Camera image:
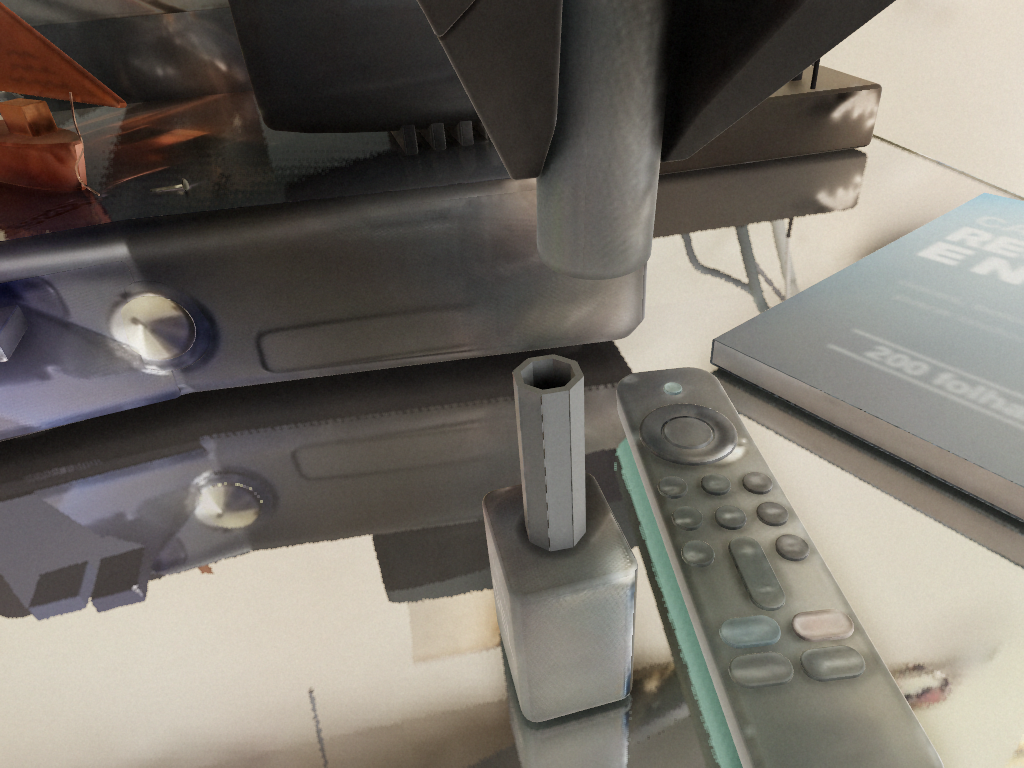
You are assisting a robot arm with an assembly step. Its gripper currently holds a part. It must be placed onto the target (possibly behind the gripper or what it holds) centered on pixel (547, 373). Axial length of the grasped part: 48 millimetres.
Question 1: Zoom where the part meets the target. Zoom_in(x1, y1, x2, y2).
zoom_in(280, 10, 880, 610)
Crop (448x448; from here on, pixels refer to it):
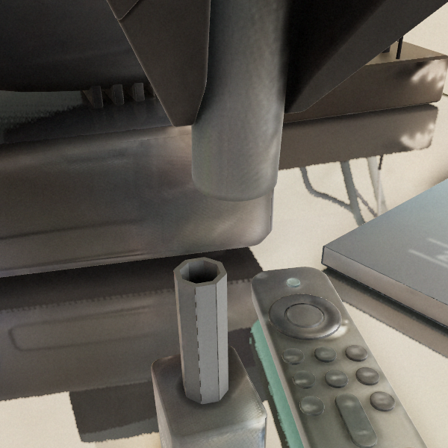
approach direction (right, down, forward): [0.07, 0.82, 0.57]
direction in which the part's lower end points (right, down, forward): [0.04, 0.74, 0.67]
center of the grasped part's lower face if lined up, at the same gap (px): (194, 168)
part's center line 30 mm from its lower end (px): (241, 17)
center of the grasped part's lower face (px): (234, 177)
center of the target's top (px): (199, 271)
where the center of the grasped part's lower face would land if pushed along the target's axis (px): (234, 284)

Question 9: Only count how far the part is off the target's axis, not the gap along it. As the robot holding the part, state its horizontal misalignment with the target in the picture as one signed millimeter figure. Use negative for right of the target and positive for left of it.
-8.1 mm

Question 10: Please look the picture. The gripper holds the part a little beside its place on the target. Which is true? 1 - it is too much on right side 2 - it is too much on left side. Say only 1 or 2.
1

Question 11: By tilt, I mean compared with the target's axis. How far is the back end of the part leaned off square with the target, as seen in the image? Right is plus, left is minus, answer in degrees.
2°

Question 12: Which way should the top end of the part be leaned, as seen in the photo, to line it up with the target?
Left
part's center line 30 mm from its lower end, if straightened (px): (233, 12)

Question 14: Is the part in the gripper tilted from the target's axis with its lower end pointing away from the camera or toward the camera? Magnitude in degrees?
away, 8 degrees

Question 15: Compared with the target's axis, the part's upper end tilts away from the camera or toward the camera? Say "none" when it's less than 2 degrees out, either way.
toward
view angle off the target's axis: 56 degrees

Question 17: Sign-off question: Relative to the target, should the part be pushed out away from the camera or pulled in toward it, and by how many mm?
Out away from the camera, 5.5 mm
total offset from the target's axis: 0.98 cm
